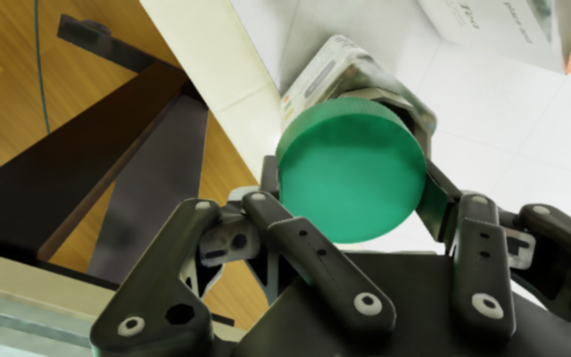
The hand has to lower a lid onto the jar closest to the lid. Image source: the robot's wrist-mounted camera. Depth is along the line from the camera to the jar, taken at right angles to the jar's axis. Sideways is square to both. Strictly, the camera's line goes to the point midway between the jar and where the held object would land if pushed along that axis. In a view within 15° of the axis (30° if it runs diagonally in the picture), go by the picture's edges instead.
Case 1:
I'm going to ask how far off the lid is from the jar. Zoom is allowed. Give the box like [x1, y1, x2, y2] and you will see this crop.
[210, 0, 500, 290]
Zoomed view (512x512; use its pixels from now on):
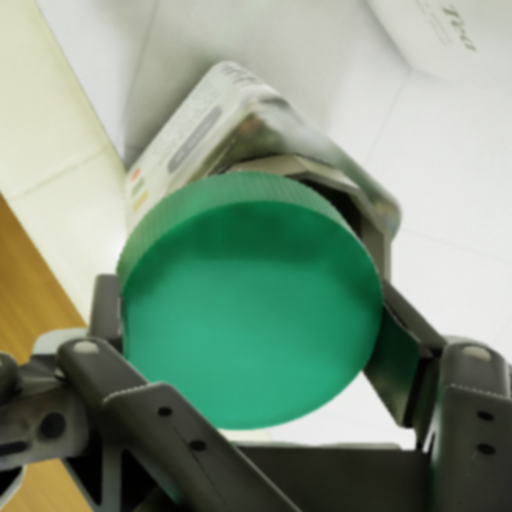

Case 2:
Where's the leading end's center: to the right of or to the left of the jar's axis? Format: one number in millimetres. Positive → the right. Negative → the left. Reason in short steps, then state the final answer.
Leading end at [235, 289], jar at [286, 277]
Gap along the axis ≈ 4.7 mm
Pushed straight on, it lands at [232, 282]
Its miss has a component of 50.9 px to the left
Scale that way ≈ 3.65 px/mm
Offset = 50.9 / 3.65 = 13.9 mm
Answer: -13.9

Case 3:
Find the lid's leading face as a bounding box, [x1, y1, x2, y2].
[113, 170, 358, 388]

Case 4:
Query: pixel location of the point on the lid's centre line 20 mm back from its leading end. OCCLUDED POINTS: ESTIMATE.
[248, 327]

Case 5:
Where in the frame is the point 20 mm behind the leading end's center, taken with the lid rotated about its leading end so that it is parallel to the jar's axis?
[249, 325]
